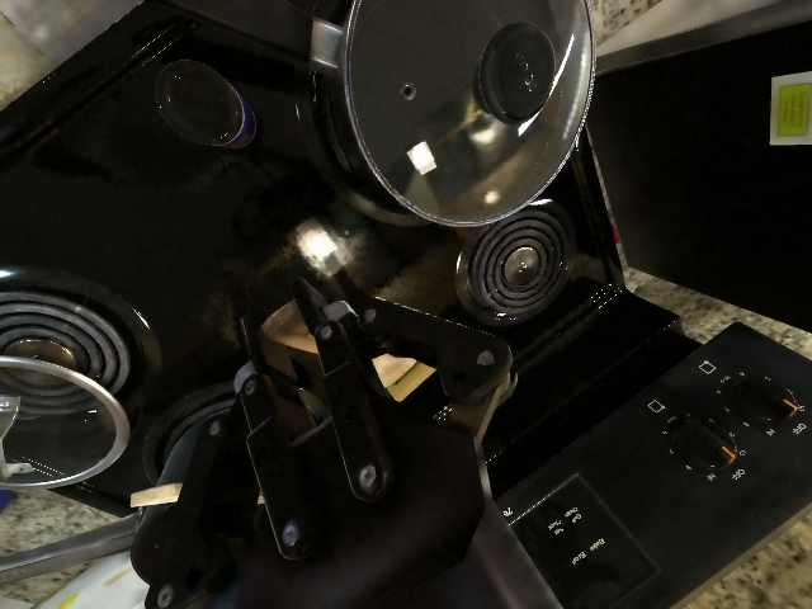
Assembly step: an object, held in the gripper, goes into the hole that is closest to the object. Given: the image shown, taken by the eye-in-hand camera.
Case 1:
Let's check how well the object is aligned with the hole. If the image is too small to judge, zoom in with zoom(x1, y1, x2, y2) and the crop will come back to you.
zoom(330, 300, 460, 430)
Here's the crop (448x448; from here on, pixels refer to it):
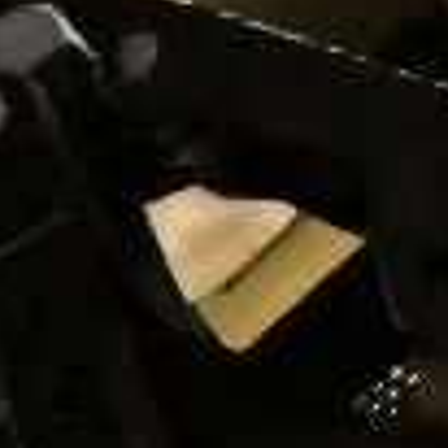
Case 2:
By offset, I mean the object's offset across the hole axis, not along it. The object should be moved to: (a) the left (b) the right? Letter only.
b
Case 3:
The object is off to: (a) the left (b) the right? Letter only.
a
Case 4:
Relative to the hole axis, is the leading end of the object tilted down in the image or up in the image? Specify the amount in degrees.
up, 8.7°
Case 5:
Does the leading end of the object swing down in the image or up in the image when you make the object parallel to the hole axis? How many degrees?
down, 8.7°
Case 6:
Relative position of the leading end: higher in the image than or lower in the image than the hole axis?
lower
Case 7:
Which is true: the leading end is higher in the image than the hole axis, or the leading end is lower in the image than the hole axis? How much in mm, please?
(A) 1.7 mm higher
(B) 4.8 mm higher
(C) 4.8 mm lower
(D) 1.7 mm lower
C
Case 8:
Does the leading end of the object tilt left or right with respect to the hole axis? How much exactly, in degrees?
left, 7.2°
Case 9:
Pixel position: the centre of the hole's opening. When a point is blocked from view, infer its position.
[264, 242]
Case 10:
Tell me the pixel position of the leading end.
[250, 250]
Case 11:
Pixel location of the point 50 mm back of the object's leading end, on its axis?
[220, 236]
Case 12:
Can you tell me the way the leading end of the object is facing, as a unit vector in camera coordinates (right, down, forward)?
[0.20, 0.29, 0.94]
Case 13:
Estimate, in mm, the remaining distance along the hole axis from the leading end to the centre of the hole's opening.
Unclear at this size: roughly 0 to 15 mm. A closer look would help.
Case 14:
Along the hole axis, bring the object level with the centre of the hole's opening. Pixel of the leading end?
[257, 255]
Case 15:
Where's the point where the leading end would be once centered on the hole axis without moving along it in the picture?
[257, 237]
